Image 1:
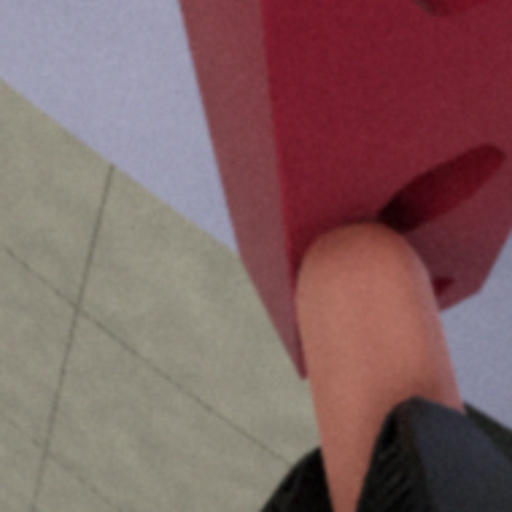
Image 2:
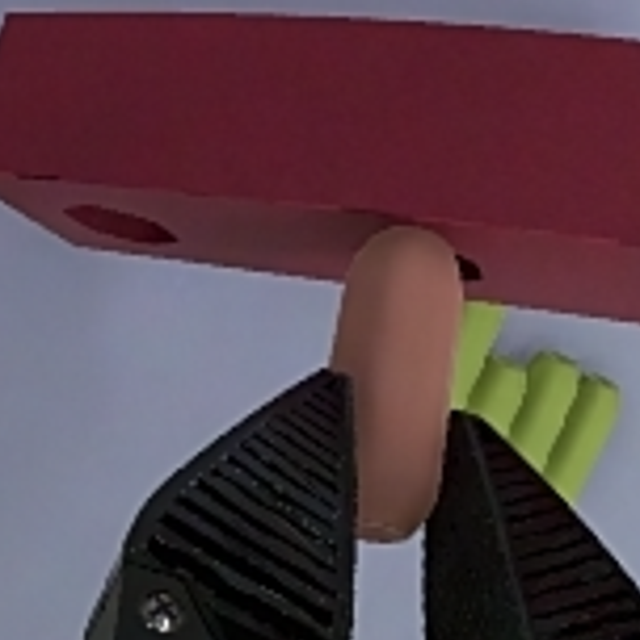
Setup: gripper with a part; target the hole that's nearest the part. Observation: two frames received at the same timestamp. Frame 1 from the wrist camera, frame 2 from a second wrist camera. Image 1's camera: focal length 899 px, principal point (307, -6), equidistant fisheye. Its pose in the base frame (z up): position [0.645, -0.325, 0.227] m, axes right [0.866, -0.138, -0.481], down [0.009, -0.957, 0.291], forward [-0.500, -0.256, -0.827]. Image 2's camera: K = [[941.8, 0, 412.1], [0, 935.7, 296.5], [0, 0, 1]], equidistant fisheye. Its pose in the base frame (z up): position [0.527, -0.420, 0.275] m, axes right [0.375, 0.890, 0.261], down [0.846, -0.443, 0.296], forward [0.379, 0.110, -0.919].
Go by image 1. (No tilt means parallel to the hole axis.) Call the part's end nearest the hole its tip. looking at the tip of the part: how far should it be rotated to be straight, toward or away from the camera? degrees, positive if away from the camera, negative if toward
-10°
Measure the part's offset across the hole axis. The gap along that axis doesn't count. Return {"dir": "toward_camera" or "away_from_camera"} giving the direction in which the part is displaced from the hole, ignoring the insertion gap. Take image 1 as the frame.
{"dir": "toward_camera"}
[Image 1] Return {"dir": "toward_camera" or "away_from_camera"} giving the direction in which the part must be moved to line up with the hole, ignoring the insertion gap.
{"dir": "away_from_camera"}
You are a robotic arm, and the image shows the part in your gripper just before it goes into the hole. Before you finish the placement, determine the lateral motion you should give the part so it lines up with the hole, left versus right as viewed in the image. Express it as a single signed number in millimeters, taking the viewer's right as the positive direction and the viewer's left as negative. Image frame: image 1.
+16.1 mm
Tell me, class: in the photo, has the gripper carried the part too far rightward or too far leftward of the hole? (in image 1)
It has carried it too far leftward.
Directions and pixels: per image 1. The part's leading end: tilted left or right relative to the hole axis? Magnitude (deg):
Right, 14 degrees
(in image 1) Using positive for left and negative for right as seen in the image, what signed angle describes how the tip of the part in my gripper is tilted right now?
-14°
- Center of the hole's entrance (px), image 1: (439, 192)
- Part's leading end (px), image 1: (351, 241)
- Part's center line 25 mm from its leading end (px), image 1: (384, 389)
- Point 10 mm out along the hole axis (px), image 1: (469, 242)
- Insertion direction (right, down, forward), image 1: [-0.44, -0.72, 0.53]
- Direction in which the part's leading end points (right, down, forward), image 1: [-0.17, -0.73, 0.66]
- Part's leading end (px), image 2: (412, 246)
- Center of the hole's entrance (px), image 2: (417, 263)
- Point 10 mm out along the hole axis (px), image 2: (407, 312)
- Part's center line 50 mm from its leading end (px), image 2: (368, 518)
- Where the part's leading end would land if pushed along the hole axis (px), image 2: (414, 236)
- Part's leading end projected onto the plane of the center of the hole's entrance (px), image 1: (346, 231)
